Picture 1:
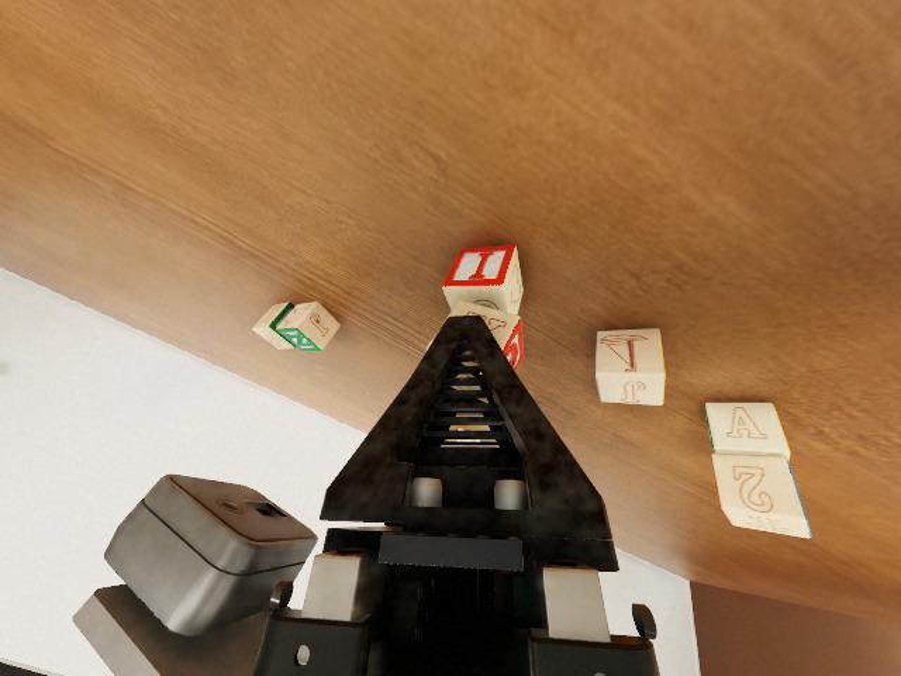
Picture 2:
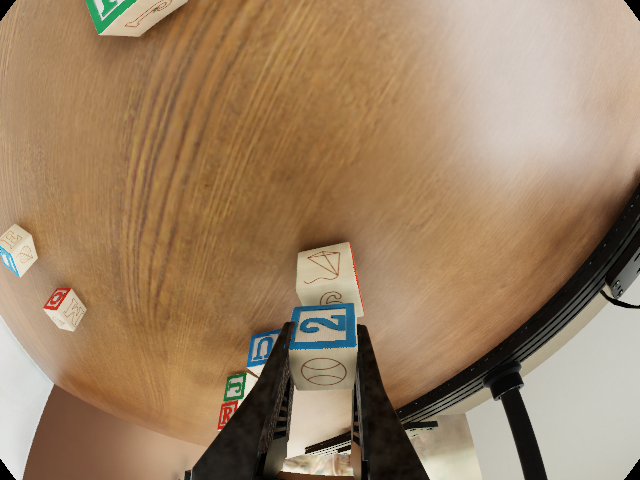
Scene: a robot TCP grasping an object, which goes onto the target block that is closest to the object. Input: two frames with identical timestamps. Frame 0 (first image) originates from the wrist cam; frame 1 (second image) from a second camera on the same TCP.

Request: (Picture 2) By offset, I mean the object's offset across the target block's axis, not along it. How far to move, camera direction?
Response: 9 mm toward the camera.

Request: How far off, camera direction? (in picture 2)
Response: 9 mm too far from the camera.

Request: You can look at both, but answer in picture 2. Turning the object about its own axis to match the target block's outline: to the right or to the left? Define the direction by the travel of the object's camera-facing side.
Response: Left

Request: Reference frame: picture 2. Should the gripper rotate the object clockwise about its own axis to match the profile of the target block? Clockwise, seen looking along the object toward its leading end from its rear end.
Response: No

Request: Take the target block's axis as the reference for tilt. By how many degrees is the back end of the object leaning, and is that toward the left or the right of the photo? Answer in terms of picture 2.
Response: 5°, toward the left.

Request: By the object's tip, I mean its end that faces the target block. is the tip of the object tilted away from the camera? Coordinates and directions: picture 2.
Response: yes

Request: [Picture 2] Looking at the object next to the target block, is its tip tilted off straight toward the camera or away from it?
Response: Its tip is tilted off away from the camera.

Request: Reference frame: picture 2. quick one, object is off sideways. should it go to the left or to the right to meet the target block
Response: to the right

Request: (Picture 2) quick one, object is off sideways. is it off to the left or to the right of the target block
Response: to the left
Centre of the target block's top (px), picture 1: [477, 310]
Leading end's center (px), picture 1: [493, 327]
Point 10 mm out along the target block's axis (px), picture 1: [472, 325]
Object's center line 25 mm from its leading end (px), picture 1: [467, 370]
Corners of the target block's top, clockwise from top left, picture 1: [440, 286], [503, 285], [513, 332], [458, 329]
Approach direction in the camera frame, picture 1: [0.31, -0.76, 0.56]
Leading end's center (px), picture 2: [327, 326]
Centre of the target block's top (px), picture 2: [332, 305]
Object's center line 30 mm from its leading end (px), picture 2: [323, 372]
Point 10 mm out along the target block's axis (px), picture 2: [333, 320]
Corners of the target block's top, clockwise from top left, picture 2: [294, 290], [356, 278], [365, 316], [311, 326]
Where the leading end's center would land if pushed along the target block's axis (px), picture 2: [326, 316]
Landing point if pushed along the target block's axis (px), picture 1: [496, 317]

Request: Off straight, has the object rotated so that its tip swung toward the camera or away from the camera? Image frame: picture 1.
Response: Toward the camera

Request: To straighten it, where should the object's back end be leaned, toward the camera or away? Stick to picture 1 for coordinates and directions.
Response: It should be leaned toward the camera.
